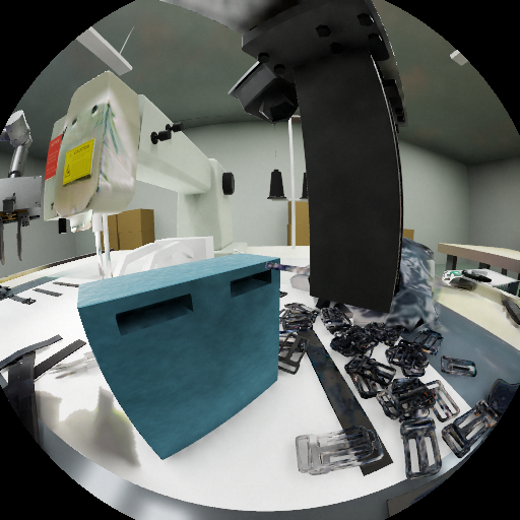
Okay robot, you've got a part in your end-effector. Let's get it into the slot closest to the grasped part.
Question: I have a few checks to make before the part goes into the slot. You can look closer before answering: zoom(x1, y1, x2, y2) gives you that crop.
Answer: zoom(200, 210, 310, 320)
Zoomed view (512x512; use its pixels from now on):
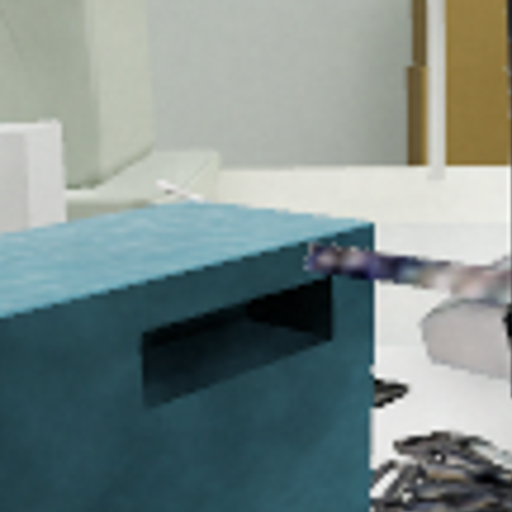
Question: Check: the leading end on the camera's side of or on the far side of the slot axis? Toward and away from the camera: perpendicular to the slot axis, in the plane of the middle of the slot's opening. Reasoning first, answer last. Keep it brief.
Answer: Leading end at (365, 262), slot at (247, 336)
Gap along the axis ≈ 6.1 mm
Pushed straight in, it lands at (315, 254)
Its miss has a component of 50.6 px away from the camera
Scale that way ≈ 6.49 px/mm
Offset = 50.6 / 6.49 = 7.8 mm
Answer: far side
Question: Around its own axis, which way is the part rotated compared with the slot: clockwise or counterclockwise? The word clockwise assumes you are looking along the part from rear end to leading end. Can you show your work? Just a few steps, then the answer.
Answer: Across its leading end, its midline runs from (363, 274) to (366, 250)
Matched to the slot, that would run from (365, 274) to (365, 250)
So it's rolled about 14° clockwise
Answer: clockwise
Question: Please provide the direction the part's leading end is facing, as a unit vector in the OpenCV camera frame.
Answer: [-0.76, -0.11, 0.64]
